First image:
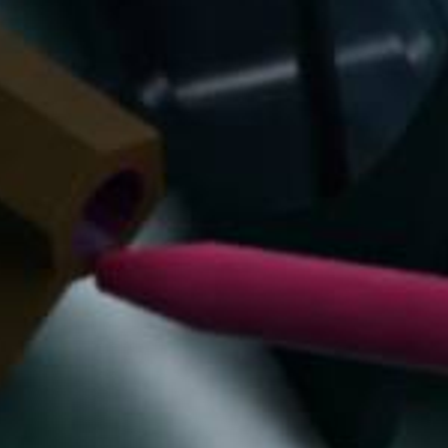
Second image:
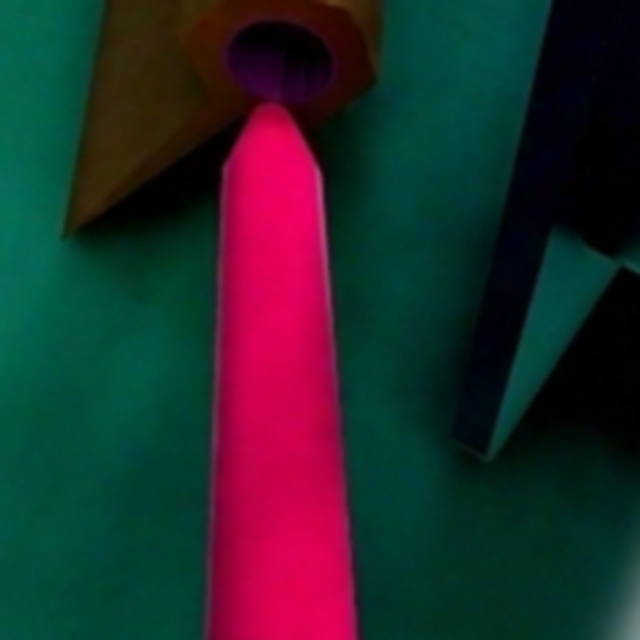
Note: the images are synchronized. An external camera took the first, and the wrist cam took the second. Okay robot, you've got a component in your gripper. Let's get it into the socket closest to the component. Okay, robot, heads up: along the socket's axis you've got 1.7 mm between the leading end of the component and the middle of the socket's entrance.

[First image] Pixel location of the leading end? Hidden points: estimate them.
[106, 272]
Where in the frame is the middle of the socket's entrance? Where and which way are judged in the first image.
[109, 211]
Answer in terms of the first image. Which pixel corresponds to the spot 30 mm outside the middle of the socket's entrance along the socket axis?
[352, 378]
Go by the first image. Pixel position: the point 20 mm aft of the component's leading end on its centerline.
[281, 299]
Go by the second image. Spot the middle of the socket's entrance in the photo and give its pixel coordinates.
[280, 62]
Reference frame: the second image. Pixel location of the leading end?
[270, 123]
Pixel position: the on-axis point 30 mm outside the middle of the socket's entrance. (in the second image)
[248, 349]
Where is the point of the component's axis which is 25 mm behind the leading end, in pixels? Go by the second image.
[273, 261]
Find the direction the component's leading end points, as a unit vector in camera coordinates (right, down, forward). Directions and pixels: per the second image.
[-0.09, -0.66, 0.75]
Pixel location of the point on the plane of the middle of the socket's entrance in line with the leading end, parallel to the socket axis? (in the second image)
[272, 109]
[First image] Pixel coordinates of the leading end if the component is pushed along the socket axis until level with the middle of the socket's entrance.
[93, 262]
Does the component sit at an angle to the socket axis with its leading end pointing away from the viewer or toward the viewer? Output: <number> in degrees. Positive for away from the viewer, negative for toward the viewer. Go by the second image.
24
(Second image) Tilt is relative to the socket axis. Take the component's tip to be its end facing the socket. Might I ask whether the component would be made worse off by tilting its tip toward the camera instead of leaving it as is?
No
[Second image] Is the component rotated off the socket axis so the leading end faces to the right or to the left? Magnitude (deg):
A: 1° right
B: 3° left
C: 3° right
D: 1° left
B
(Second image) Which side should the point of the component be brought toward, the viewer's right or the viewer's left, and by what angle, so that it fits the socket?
The viewer's right, 3°
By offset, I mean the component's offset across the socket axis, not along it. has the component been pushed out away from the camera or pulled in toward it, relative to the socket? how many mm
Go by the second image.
pushed out away from the camera, 5.8 mm
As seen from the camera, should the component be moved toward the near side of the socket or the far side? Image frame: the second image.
near
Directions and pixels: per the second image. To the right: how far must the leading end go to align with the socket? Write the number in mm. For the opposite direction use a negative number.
0.3
